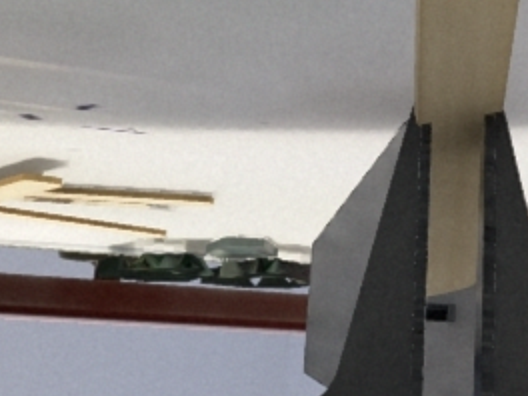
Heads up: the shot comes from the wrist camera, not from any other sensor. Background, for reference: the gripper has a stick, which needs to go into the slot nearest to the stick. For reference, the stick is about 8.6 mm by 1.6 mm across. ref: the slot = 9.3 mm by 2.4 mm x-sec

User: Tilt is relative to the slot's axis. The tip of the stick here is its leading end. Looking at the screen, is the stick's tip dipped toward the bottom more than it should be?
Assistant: Yes
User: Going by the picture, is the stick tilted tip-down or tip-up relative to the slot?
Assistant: tip-down
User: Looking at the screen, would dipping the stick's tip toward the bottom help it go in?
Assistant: No
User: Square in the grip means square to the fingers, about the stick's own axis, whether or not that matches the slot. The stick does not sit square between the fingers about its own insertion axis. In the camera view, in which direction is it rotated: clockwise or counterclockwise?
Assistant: Counterclockwise
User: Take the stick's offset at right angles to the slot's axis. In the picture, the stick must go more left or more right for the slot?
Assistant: More left
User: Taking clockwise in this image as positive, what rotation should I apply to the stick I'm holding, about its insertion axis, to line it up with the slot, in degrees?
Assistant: +15°
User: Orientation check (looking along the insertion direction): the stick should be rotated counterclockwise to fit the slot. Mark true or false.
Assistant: False
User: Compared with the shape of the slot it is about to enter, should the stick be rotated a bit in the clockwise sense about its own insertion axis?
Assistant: Yes
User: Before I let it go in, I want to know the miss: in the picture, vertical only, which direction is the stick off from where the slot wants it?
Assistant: Up
